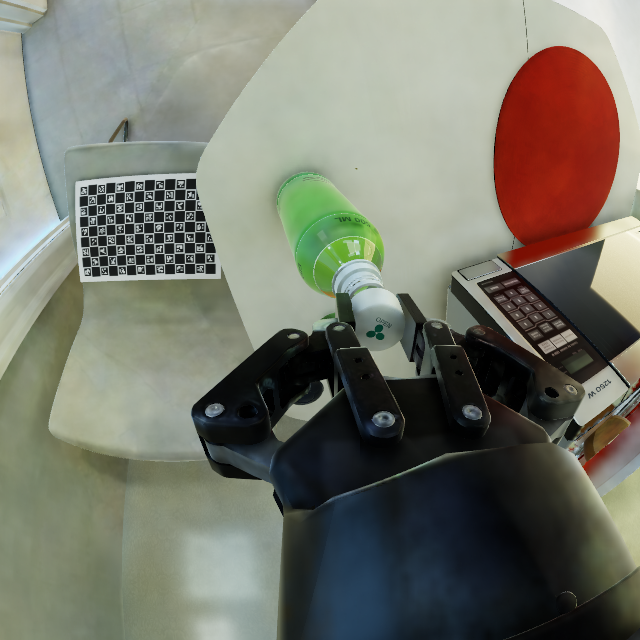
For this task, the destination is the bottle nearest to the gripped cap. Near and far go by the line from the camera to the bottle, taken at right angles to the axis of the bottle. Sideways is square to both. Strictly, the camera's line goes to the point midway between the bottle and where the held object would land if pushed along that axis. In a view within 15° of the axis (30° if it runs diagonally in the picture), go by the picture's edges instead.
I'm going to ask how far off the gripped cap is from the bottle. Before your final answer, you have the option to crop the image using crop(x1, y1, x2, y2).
crop(310, 250, 420, 360)
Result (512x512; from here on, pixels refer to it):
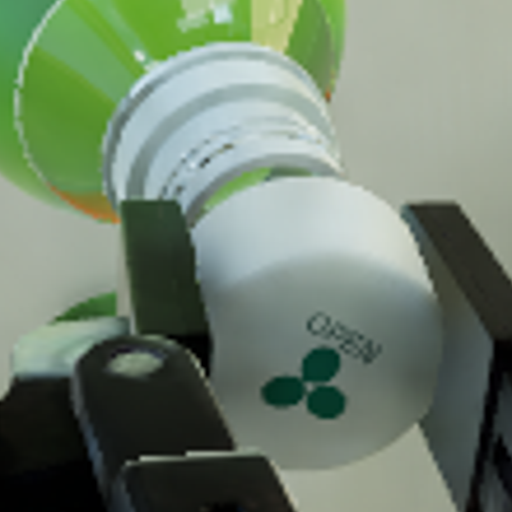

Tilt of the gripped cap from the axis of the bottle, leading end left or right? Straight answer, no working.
right

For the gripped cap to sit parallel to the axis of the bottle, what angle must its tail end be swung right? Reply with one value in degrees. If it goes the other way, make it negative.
+8

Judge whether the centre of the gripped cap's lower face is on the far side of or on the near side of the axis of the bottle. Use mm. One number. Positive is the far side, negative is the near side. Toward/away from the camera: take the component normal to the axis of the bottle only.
-3.5

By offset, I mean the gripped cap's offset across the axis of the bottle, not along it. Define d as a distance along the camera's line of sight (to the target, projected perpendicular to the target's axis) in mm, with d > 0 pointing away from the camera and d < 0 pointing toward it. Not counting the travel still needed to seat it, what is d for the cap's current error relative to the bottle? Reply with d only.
-3.5

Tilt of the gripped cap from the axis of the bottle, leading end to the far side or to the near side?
far side
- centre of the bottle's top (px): (266, 236)
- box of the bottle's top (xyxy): [173, 153, 358, 313]
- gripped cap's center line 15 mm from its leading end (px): (313, 358)
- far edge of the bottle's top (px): (302, 298)
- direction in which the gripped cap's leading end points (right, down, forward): [0.00, -0.55, 0.83]

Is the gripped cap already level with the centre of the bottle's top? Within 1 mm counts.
no
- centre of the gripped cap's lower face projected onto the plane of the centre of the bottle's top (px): (255, 217)
